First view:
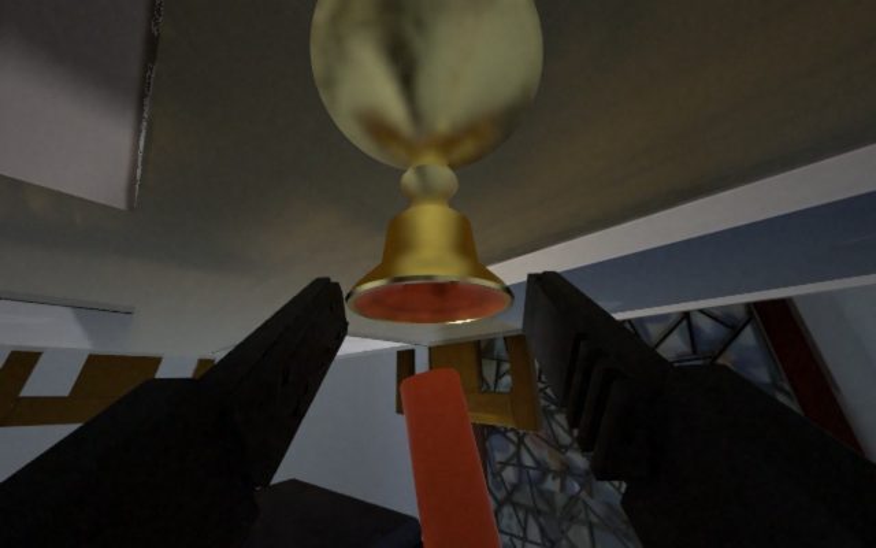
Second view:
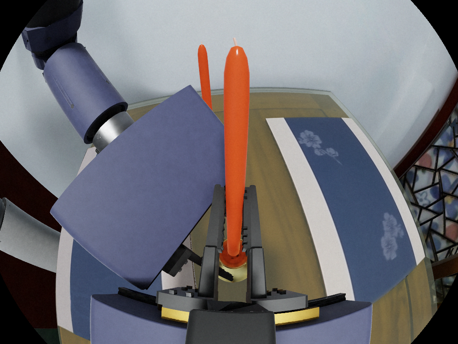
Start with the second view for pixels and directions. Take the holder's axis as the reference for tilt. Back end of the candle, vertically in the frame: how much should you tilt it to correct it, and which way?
13.9°, down
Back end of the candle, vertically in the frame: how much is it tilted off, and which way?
13.9°, up
